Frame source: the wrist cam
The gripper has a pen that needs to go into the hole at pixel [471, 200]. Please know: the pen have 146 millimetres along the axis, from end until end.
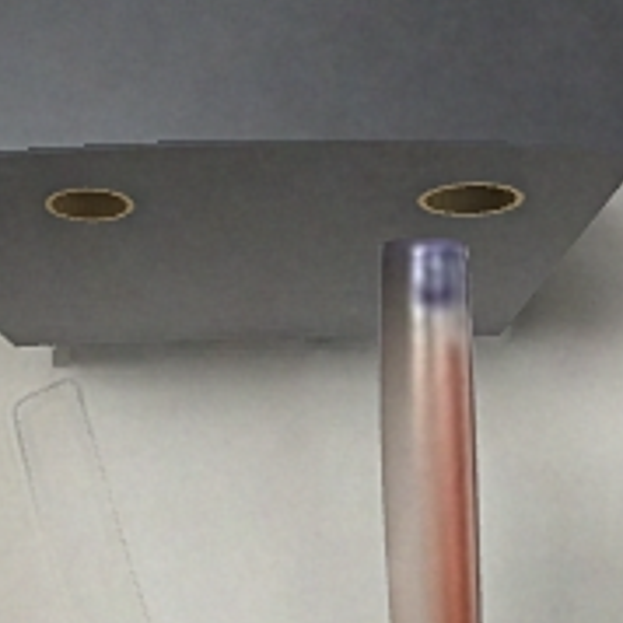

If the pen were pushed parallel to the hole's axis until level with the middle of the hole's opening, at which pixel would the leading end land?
(421, 146)
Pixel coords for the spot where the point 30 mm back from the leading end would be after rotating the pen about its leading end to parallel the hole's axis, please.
(434, 523)
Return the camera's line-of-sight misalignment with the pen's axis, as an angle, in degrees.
82°
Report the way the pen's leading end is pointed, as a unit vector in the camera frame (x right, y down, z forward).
[-0.03, -1.00, -0.09]
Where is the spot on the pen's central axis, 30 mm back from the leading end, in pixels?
(433, 521)
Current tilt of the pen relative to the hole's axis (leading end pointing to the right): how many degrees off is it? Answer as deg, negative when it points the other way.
0
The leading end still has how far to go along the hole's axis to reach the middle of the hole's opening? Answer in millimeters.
11.4 mm
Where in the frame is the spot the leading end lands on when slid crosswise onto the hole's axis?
(474, 285)
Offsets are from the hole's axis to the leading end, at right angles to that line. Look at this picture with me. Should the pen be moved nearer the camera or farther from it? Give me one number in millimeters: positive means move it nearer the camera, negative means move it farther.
-17.1 mm
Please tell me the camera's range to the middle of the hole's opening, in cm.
13.0 cm
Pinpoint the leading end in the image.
(424, 242)
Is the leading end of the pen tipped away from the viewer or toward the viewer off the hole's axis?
Toward
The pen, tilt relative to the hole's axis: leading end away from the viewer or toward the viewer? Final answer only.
Toward
